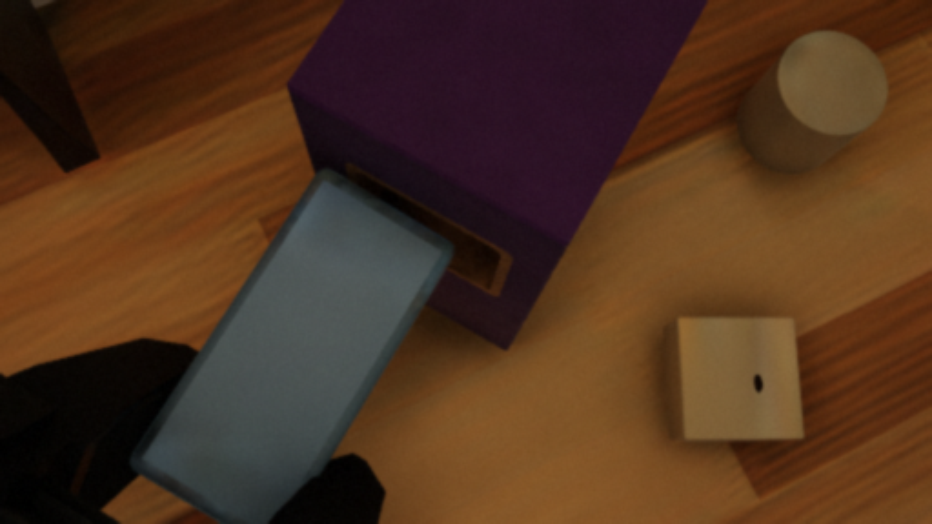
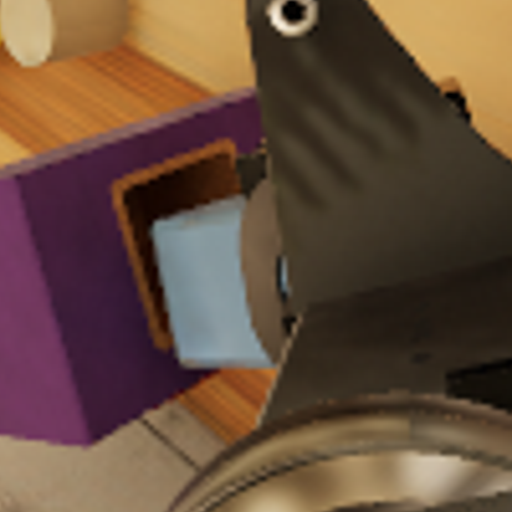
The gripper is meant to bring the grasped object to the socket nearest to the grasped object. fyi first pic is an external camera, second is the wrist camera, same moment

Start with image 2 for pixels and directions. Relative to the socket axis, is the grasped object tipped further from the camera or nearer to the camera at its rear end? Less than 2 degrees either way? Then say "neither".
Further
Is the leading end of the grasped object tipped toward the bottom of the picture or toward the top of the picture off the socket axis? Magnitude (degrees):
0 degrees
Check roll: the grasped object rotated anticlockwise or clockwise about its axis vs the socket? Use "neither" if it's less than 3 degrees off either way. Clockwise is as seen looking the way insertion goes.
Clockwise
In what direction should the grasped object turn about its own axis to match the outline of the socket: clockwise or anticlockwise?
Anticlockwise
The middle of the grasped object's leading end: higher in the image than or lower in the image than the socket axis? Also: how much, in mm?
Lower, 7.5 mm
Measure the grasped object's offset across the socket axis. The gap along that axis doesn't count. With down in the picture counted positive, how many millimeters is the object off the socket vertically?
7.5 mm
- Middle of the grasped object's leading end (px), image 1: x=389, y=218
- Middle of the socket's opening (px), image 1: x=427, y=234
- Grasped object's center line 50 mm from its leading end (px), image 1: x=242, y=451
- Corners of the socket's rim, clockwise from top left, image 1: x=355, y=169, x=502, y=253, x=489, y=291, x=365, y=219
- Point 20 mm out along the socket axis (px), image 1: x=371, y=325
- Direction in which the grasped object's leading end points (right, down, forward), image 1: [0.51, -0.84, 0.18]
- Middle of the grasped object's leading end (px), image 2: x=209, y=276
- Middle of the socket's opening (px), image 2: x=197, y=239
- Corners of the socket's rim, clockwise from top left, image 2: x=120, y=190, x=228, y=148, x=266, y=282, x=162, y=339
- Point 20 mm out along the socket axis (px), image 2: x=267, y=232
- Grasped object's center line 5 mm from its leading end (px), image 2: x=227, y=275
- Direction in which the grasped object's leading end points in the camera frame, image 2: [-0.72, 0.20, 0.66]
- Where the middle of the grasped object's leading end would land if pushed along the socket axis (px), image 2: x=206, y=276
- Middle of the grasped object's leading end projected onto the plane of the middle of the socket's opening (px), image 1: x=392, y=214
